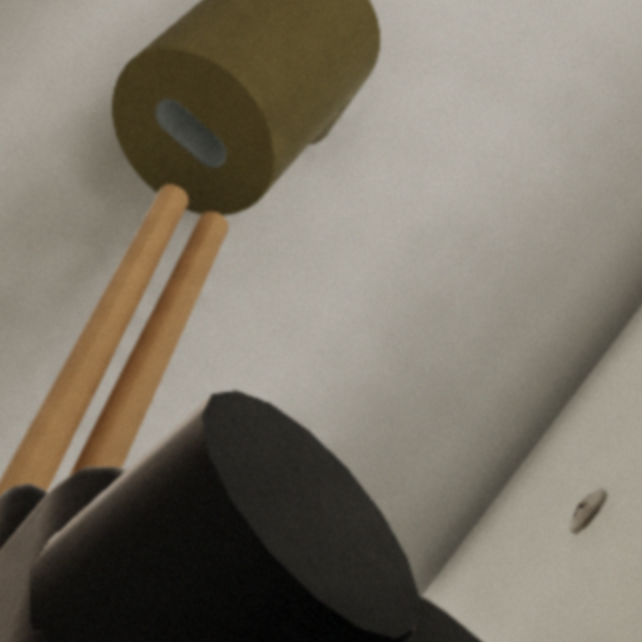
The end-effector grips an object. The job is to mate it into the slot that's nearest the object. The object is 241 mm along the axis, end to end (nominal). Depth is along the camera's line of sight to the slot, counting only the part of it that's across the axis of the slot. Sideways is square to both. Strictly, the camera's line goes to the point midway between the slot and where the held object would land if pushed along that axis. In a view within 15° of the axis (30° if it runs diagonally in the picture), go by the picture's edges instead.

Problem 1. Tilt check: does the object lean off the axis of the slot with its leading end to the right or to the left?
left

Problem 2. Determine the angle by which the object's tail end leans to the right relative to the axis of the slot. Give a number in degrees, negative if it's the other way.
12
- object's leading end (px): (195,206)
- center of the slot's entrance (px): (190,133)
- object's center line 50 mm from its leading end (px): (68,462)
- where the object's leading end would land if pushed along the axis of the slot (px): (245,153)
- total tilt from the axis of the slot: 12°
